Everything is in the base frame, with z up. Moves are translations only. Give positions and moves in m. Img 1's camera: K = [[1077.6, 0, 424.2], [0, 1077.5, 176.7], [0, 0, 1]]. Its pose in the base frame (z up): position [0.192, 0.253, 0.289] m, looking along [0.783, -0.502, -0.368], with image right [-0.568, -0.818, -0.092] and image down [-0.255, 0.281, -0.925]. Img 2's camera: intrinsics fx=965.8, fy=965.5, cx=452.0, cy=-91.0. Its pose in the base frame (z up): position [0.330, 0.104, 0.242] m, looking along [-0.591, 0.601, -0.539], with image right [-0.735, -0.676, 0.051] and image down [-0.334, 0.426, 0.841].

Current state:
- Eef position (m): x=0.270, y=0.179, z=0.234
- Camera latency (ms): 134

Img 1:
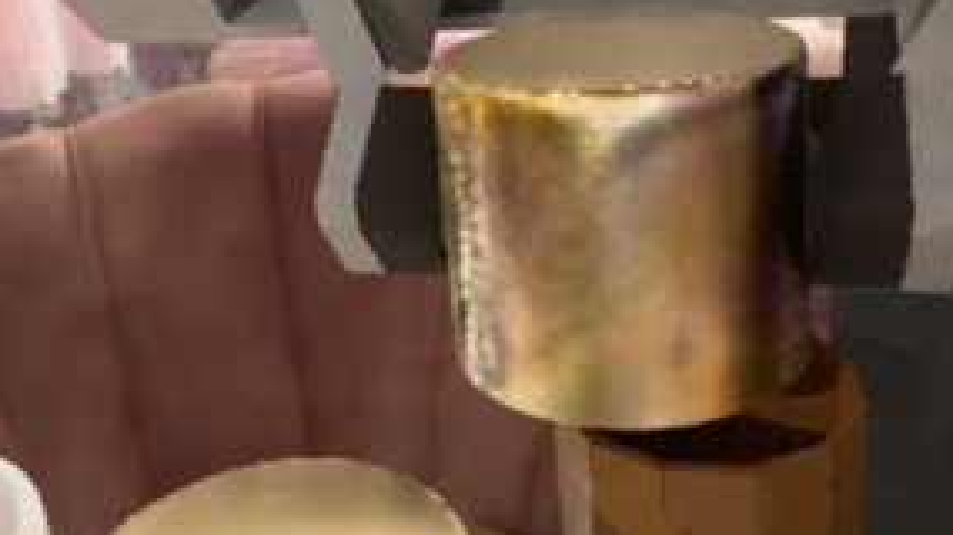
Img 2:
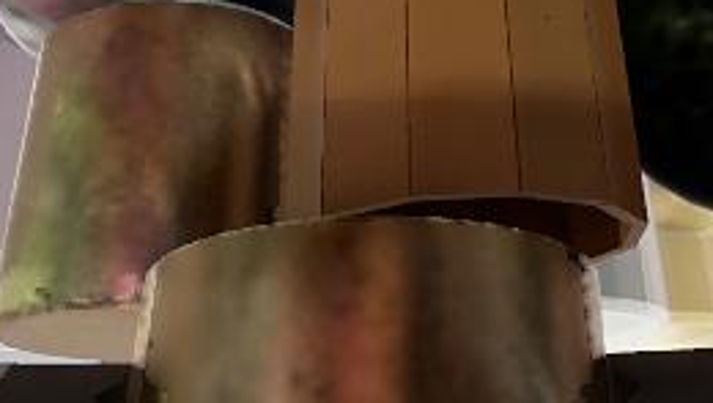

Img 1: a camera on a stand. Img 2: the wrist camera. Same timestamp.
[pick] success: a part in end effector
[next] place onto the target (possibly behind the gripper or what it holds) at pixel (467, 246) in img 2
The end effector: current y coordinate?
0.179 m
